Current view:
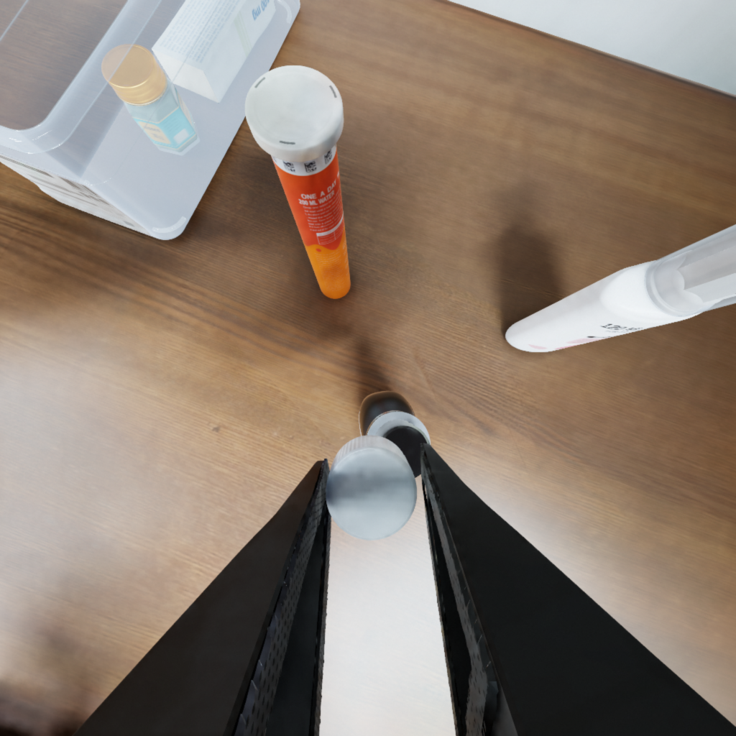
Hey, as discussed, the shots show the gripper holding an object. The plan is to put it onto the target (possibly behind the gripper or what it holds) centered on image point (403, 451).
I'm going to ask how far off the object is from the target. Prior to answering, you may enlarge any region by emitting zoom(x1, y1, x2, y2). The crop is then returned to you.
zoom(270, 330, 510, 570)
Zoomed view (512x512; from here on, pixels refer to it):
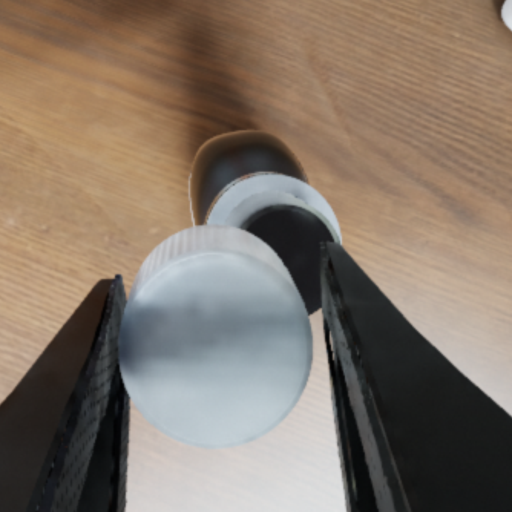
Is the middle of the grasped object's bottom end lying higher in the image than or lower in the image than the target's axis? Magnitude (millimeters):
7.8 mm lower
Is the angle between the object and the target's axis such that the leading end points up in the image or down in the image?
Up
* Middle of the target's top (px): (284, 259)
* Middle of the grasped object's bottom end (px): (212, 308)
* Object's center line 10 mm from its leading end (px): (214, 332)
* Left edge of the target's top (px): (225, 259)
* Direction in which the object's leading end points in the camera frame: [-0.02, 0.04, 1.00]
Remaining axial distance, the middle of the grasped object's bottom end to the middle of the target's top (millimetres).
Hard to tell when looking along the axis: roughly 0 to 9 mm. A side view would settle it.
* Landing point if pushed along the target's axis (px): (212, 303)
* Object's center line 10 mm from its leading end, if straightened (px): (214, 327)
